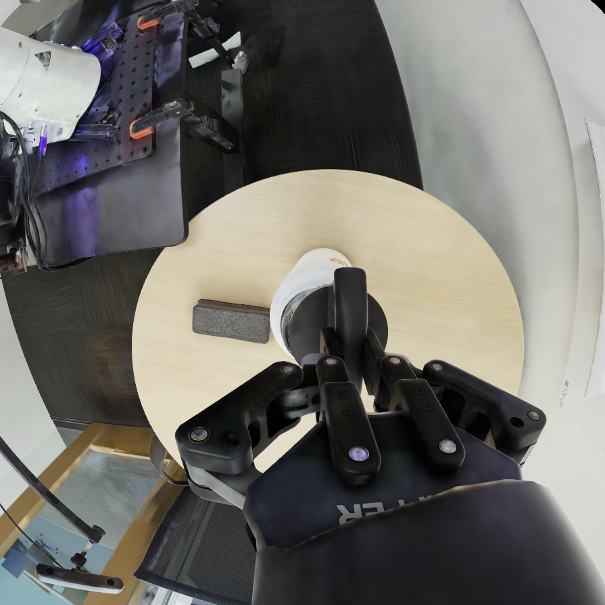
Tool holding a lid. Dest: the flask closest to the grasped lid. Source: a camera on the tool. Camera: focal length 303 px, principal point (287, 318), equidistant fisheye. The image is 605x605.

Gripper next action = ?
Swing the lid's back end 5.5° to the left and 7.0° further from the camera, pivoting on its leading end. Shift the lid 11.9 mm to the left and 5.9 mm further from the camera. Then push it straight on.
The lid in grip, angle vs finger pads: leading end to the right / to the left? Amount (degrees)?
0.5° right
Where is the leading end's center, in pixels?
(335, 329)
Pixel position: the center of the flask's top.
(319, 333)
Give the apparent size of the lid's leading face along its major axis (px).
93
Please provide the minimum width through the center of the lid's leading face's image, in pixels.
89
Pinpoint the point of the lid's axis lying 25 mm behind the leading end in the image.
(340, 337)
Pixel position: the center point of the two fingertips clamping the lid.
(346, 342)
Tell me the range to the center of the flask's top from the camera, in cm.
22.9 cm
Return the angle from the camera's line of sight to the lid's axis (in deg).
14.8
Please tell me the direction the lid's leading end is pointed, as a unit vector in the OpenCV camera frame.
[0.03, -0.19, 0.98]
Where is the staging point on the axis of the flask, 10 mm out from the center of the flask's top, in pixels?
(319, 338)
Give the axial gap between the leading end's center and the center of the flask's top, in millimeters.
6.0
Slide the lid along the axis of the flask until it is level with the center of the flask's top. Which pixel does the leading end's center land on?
(335, 326)
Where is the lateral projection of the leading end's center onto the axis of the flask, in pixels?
(319, 336)
